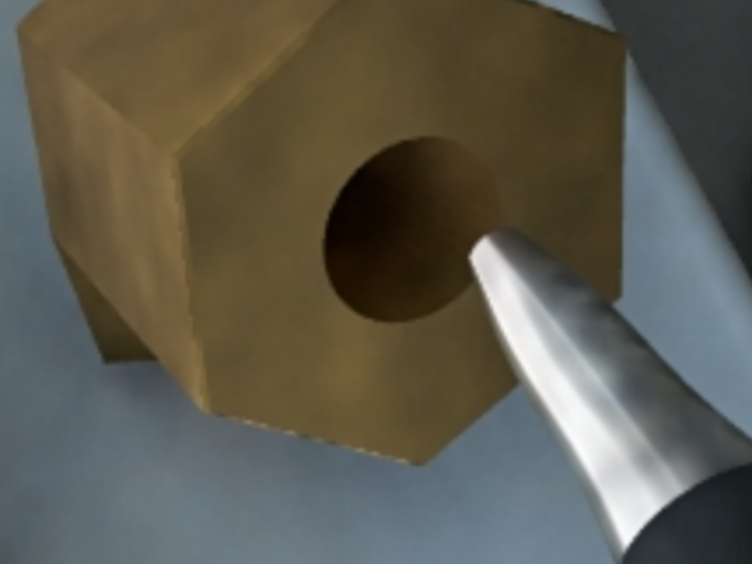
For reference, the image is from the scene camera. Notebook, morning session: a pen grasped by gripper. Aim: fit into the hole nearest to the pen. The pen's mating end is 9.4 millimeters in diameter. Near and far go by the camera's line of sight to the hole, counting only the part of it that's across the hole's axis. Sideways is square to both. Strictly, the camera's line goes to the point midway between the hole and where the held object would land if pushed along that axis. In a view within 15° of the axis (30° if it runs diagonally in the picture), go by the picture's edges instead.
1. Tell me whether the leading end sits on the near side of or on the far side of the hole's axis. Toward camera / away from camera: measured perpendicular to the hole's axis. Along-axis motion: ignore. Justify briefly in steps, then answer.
Leading end at (493, 248), hole at (411, 232)
Gap along the axis ≈ 10.3 mm
Pushed straight in, it lands at (419, 200)
Its miss has a component of 12.4 px to the near side
Scale that way ≈ 13.11 px/mm
Offset = 12.4 / 13.11 = 0.9 mm
Answer: Near side

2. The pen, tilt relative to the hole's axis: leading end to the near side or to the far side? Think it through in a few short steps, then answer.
Leading end at (493, 248)
20 mm back along its center line: (671, 482)
If it were straight, that would be at (679, 370)
The difference has a component of 82.2 px to the far side
At about 14.82 px/mm, that's 82.2 / 14.82 = 5.5 mm
Its tail end leans asin(5.5 / 20) = 16° that way, so its leading end points to the near side
Answer: Near side

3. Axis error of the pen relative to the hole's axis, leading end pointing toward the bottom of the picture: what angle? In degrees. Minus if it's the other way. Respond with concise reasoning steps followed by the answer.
Leading end at (493, 248)
20 mm back along its center line: (671, 482)
If it were straight, that would be at (679, 370)
The difference has a component of 98.2 px toward the bottom of the picture
At about 20.35 px/mm, that's 98.2 / 20.35 = 4.8 mm
Its tail end leans asin(4.8 / 20) = 14° that way, so its leading end points toward the top of the picture
Answer: -14

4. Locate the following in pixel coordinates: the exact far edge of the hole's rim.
(477, 276)

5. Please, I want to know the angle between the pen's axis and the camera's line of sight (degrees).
52

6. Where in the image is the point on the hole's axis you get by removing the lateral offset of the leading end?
(484, 283)
